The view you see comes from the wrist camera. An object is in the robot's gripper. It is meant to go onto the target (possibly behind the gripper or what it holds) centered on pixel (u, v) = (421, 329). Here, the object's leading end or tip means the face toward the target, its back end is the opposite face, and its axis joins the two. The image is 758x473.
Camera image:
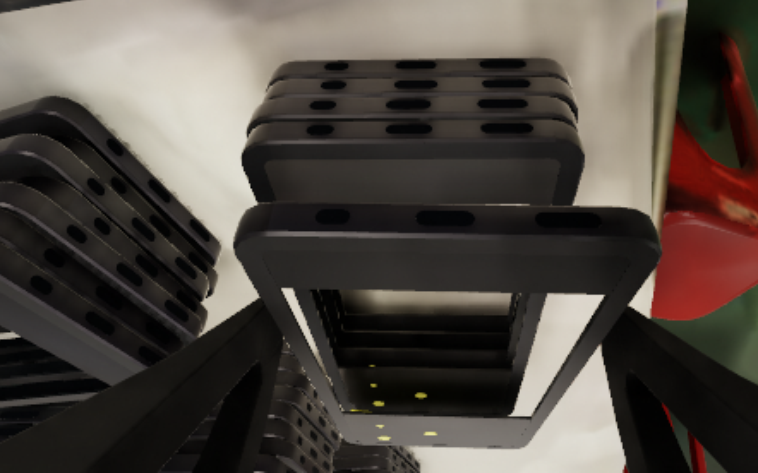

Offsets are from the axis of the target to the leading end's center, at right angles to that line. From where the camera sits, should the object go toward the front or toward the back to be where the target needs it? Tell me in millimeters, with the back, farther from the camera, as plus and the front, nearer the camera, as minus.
+4.7 mm
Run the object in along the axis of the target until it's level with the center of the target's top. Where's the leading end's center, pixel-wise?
(438, 322)
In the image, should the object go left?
Yes
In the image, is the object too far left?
No
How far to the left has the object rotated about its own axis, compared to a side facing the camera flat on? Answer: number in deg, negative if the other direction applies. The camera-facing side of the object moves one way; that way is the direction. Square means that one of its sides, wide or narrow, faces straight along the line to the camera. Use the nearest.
-1
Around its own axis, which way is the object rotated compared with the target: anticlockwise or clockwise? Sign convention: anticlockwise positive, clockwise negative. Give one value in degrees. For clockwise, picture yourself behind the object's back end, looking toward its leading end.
-1
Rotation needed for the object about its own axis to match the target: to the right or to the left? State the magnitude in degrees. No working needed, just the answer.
1 degree left
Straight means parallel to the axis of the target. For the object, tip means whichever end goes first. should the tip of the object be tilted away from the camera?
yes
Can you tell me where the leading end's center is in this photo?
(437, 364)
